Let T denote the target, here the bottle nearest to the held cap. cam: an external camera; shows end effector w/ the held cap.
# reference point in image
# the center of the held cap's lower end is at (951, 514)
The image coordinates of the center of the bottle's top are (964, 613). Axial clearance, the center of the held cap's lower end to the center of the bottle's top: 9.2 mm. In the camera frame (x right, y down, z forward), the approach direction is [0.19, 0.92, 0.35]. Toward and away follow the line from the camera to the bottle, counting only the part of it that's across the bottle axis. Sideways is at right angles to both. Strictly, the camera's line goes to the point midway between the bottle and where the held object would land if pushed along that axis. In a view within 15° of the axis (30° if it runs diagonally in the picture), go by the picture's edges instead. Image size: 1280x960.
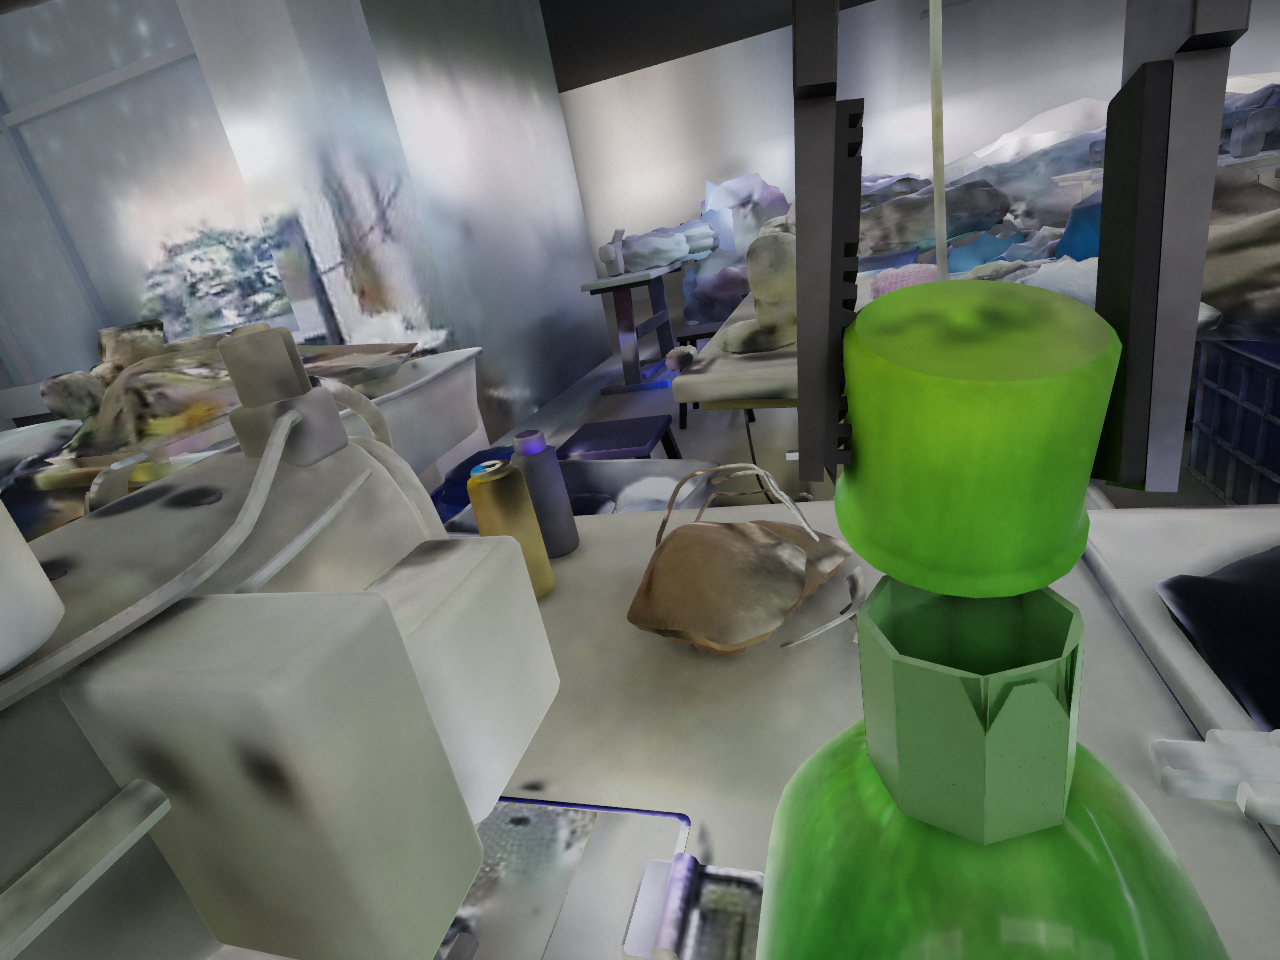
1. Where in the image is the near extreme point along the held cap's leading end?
(946, 599)

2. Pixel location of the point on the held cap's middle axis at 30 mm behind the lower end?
(986, 350)

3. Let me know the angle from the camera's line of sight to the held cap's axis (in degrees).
49°

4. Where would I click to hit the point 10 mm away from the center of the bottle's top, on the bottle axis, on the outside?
(963, 554)

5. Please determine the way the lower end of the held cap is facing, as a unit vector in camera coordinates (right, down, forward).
[0.14, 0.77, 0.62]

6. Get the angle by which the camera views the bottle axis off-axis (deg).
56°

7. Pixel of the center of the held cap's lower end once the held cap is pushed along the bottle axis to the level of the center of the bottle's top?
(952, 562)

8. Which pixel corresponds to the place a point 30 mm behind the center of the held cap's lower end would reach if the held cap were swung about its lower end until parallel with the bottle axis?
(947, 332)

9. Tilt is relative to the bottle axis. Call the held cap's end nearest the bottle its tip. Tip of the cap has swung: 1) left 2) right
1

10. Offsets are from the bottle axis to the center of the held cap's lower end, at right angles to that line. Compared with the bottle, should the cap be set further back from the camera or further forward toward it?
Further forward

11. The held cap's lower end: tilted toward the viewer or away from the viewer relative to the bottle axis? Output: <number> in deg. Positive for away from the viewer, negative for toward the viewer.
15

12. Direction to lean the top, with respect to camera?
Away from the camera.
